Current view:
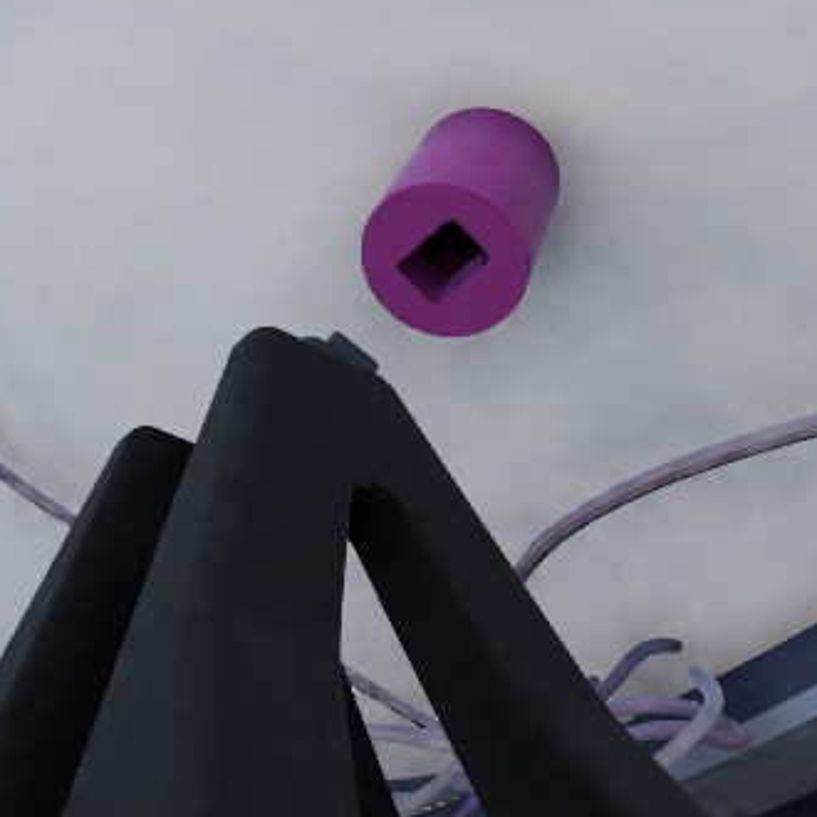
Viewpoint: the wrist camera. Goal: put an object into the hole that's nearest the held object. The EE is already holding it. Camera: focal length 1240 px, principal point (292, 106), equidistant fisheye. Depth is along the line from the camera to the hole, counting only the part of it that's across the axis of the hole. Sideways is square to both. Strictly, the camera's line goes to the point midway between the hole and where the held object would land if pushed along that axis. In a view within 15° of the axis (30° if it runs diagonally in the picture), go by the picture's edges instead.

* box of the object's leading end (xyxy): [285, 328, 382, 421]
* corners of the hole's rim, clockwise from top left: (394, 266), (451, 217), (492, 258), (434, 306)
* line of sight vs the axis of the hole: 29°
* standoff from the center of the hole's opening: 33 mm
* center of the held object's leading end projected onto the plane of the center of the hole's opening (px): (418, 232)
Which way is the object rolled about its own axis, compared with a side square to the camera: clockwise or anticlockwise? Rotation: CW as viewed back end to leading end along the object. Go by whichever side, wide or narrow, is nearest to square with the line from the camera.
clockwise
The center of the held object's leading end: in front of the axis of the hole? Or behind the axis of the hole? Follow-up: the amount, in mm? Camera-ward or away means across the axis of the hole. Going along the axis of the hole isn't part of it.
in front, 2 mm
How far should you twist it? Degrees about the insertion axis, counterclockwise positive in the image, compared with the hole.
-7
